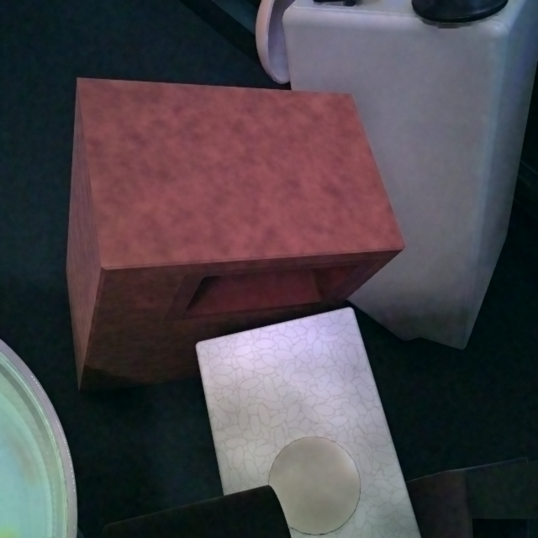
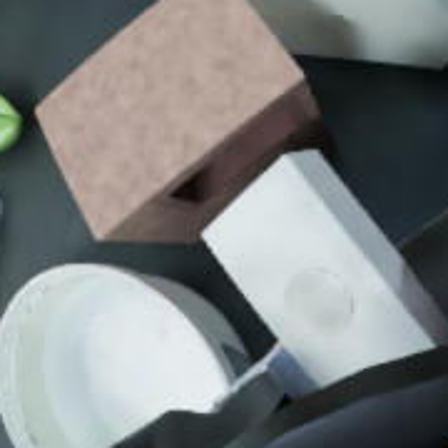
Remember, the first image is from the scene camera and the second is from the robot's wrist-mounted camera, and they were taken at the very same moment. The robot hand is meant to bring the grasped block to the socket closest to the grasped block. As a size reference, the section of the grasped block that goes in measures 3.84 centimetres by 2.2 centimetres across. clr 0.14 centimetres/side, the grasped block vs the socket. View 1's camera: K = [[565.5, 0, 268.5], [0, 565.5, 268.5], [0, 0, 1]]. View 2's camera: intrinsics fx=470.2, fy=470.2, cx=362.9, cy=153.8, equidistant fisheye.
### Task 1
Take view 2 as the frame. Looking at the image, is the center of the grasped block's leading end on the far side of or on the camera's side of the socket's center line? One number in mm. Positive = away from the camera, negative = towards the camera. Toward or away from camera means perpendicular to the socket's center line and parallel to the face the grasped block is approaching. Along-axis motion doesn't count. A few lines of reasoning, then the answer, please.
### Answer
View 2: leading end at [257, 190], socket at [236, 159]
View 1: leading end at [274, 334], socket at [269, 290]
Let g be the gap along the axis, d the offset away from view 2's camera, and s the offset to the right in view 2
s ≈ -0.2 mm
In view 2 it looks 11.2 mm out along the axis: 0.95 g + 0.31 d = 11.2
In view 1 it looks -1.4 mm across the axis (right is positive): -0.54 d + 0.84 s = -1.4
Solving: g = 11.0 mm, d = 2.3 mm
Answer: 2.3
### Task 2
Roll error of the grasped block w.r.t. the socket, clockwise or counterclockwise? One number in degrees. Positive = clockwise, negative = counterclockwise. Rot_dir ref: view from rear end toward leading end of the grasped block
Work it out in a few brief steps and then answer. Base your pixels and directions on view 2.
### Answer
Across its leading end, its midline runs from [219, 227] to [301, 149]
Matched to the socket, that would run from [209, 229] to [308, 151]
So it's rolled about 21° counterclockwise
Answer: -21
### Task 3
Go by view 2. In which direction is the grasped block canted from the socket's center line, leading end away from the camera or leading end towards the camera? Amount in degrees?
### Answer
towards, 1°
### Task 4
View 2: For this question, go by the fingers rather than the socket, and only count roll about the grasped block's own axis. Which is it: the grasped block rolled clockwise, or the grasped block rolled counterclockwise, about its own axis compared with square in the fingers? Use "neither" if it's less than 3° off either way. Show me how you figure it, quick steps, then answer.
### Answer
Across its leading end, its midline runs from [219, 227] to [301, 149]
Square in the fingers, that would run from [211, 229] to [307, 150]
So it's rolled about 15° counterclockwise
Answer: counterclockwise
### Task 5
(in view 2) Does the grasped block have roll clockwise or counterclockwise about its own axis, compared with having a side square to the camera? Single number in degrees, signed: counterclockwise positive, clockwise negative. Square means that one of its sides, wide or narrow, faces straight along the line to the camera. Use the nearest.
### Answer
29
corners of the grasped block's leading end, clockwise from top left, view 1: [194, 341], [353, 304], [343, 328], [205, 360]
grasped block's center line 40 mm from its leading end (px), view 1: [315, 500]
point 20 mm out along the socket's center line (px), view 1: [288, 365]
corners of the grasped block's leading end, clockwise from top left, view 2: [198, 234], [284, 152], [316, 147], [237, 220]
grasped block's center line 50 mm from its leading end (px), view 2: [361, 325]
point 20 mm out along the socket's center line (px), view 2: [274, 213]
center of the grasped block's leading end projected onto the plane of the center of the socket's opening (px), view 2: [237, 161]
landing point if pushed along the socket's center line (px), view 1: [265, 294]
